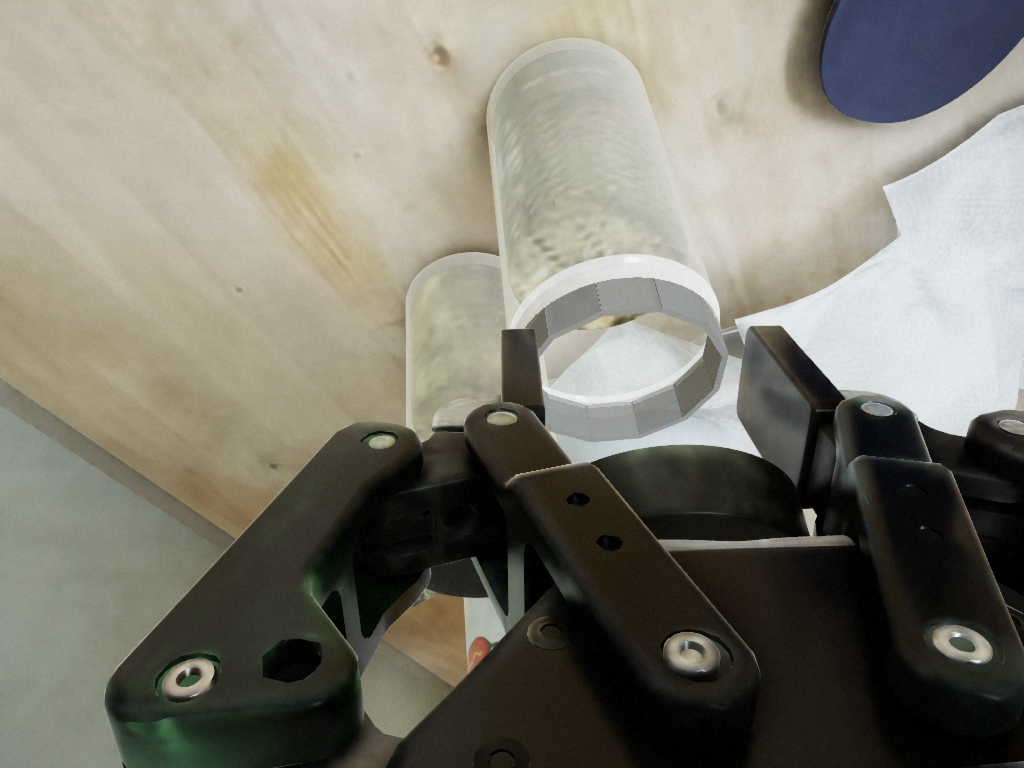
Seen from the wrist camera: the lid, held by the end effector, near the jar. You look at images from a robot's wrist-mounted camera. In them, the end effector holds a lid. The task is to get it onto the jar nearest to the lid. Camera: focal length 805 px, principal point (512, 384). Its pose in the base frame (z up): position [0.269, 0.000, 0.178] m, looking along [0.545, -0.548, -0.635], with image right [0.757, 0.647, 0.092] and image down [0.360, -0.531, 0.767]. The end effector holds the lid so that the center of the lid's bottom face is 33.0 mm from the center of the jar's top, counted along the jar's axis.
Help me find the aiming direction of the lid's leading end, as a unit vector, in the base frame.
[0.05, 0.04, -1.00]
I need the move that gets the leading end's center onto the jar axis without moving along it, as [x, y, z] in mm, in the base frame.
[-2.0, 0.4, 0.0]
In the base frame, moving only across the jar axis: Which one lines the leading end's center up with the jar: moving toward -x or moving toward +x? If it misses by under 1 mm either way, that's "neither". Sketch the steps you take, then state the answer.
Move to the right ≈ -0.8 mm, along [0.57, 0.82, 0.00]
Move away from the viewer ≈ -1.8 mm, along [0.82, -0.57, 0.00]
x: -0.8 × 0.57 + -1.8 × 0.82 = -1.9 mm
Answer: -x
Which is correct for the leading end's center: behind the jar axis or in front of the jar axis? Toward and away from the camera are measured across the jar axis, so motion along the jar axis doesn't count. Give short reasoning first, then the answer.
Leading end at (659, 521), jar at (622, 381)
Gap along the axis ≈ 33.0 mm
Pushed straight on, it lands at (627, 386)
Its miss has a component of 5.3 px away from the viewer
Scale that way ≈ 2.9 px/mm
Offset = 5.3 / 2.9 = 1.8 mm
Answer: Behind
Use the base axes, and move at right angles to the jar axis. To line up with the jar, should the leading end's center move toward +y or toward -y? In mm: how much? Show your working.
Move to the right ≈ -0.8 mm, along [0.57, 0.82, 0.00]
Move away from the viewer ≈ -1.8 mm, along [0.82, -0.57, 0.00]
y: -0.8 × 0.82 + -1.8 × -0.57 = 0.4 mm
Answer: +y, 0.4 mm
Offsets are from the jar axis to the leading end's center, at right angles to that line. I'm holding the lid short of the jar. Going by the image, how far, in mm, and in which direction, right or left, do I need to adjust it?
0.8 mm, left
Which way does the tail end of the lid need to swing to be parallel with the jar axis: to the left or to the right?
Right
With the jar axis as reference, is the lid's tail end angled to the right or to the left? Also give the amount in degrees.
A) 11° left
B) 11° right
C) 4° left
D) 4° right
C
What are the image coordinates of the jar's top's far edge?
(636, 439)
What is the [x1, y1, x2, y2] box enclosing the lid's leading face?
[525, 443, 798, 581]
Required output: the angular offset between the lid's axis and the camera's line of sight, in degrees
61°
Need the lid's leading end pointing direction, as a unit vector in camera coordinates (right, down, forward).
[-0.03, -0.77, 0.64]
